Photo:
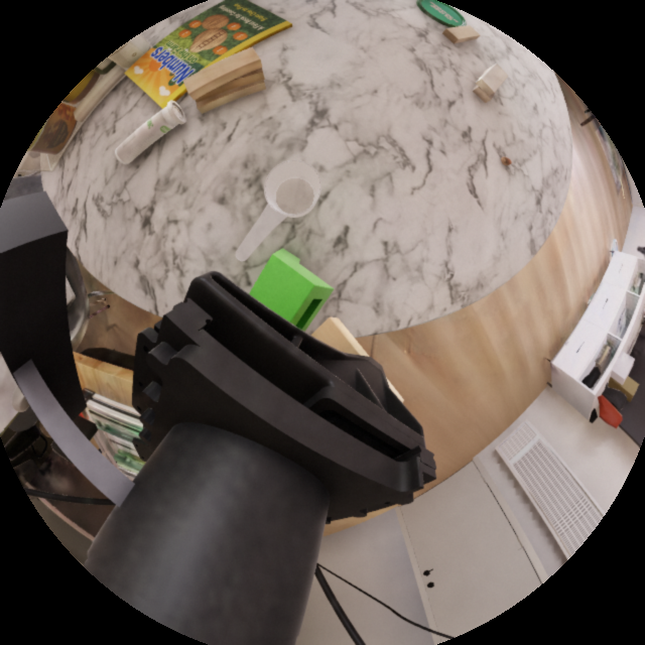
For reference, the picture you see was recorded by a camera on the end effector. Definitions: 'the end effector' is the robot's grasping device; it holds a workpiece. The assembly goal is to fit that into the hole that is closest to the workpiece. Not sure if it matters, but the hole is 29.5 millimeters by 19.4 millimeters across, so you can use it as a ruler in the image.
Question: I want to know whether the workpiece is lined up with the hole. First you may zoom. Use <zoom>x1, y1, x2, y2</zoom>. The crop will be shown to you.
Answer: <zoom>270, 270, 380, 380</zoom>
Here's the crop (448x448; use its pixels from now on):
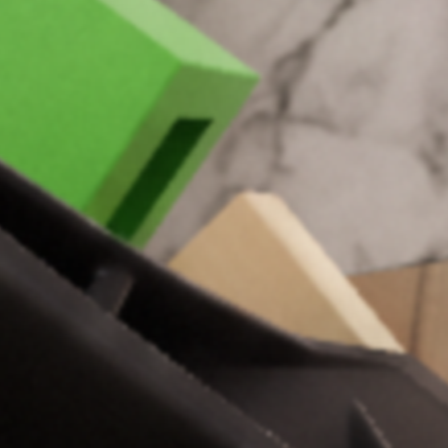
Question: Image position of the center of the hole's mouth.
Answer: [152, 183]
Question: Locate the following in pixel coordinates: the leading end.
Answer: [211, 239]
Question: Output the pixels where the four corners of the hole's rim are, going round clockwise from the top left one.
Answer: [177, 116], [214, 118], [130, 241], [86, 252]
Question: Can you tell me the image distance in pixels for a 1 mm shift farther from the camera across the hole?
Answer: 1.5
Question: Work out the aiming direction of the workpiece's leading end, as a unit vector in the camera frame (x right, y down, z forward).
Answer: [-0.58, -0.74, 0.33]
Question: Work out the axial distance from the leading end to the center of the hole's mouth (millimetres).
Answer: 16 mm
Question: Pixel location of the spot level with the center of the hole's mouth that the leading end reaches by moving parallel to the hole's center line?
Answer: [143, 185]
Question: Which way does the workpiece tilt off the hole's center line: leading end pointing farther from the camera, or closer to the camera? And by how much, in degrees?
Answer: Farther, 8 degrees
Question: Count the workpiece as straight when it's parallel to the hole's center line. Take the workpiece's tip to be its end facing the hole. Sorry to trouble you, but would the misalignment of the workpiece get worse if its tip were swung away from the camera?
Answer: Yes
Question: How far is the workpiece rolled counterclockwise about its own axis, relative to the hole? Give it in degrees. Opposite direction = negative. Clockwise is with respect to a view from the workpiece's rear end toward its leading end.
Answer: 1
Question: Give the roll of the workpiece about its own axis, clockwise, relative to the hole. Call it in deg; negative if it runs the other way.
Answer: -1
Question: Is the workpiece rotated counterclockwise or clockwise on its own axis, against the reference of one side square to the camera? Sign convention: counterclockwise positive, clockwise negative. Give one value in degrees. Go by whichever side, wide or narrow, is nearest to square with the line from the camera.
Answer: 21
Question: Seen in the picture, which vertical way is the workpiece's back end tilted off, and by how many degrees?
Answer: Down, 13°
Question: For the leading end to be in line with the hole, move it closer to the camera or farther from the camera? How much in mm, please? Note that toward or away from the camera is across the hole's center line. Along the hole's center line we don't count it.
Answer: Hard to tell from this view: probably between 6 mm closer and 6 mm farther. A closer look or another angle would help.
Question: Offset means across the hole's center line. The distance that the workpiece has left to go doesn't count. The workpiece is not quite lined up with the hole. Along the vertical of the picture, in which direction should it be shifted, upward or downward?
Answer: Upward
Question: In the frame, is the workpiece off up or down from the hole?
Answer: down
